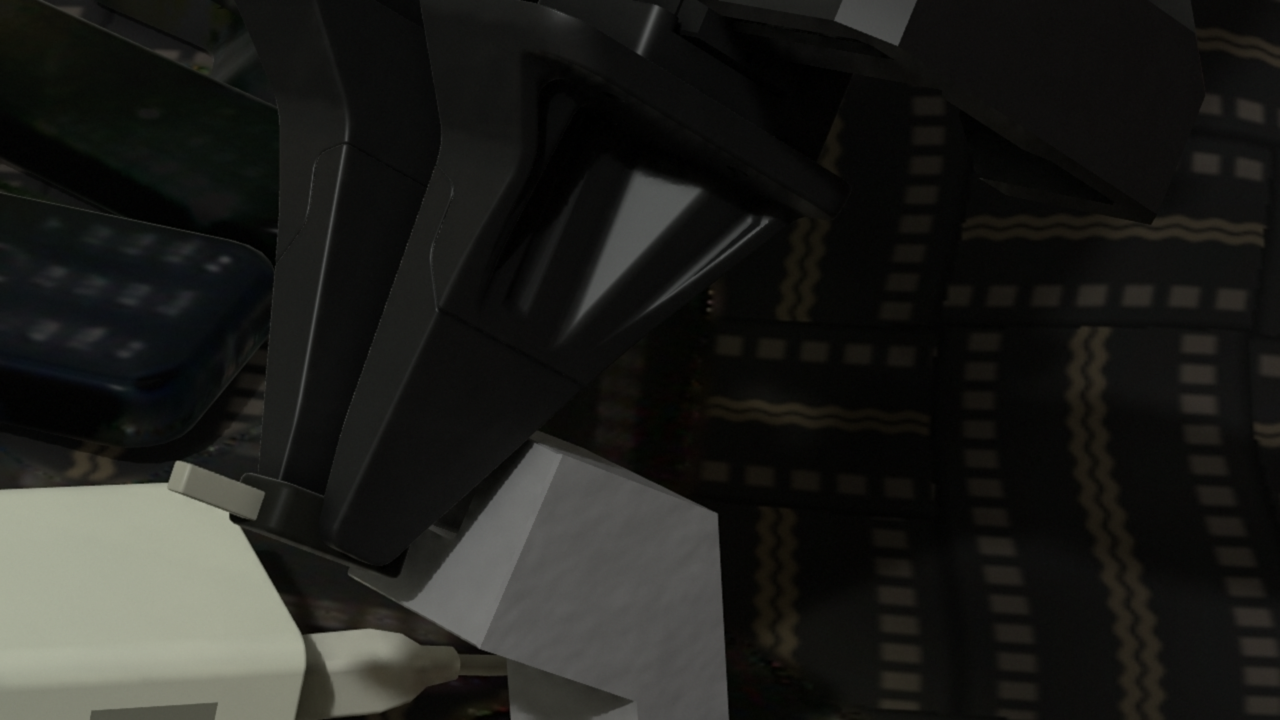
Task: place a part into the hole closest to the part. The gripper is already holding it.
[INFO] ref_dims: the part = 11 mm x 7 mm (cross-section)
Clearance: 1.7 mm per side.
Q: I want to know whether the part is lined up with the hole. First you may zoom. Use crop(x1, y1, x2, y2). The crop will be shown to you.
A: crop(70, 280, 510, 720)
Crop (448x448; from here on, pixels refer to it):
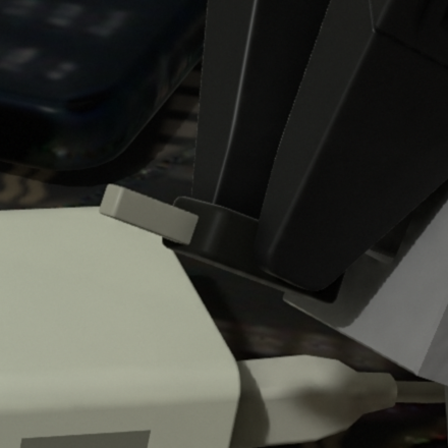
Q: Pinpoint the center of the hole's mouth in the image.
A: [375, 215]
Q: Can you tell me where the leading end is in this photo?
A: [323, 276]
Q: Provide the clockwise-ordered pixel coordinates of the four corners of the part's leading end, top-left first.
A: [306, 244], [357, 257], [340, 308], [289, 294]
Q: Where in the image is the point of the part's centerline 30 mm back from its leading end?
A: [152, 211]
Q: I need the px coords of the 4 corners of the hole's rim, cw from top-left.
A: [360, 163], [421, 194], [391, 267], [330, 234]
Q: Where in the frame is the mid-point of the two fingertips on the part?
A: [263, 272]
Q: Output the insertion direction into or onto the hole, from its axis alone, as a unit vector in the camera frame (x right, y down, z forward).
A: [0.70, 0.29, 0.66]
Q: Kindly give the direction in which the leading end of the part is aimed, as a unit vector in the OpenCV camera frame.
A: [0.69, 0.30, 0.66]
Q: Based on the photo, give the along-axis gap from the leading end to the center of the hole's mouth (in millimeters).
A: 6 mm
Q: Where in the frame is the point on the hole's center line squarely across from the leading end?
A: [341, 202]
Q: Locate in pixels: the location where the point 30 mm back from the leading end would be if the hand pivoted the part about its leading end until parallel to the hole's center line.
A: [149, 215]
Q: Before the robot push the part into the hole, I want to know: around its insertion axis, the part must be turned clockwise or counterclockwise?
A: Clockwise
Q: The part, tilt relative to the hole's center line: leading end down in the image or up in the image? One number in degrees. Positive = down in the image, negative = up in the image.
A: 1
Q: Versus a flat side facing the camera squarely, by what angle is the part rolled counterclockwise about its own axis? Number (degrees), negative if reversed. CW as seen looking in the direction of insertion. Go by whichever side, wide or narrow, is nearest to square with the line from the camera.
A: 3
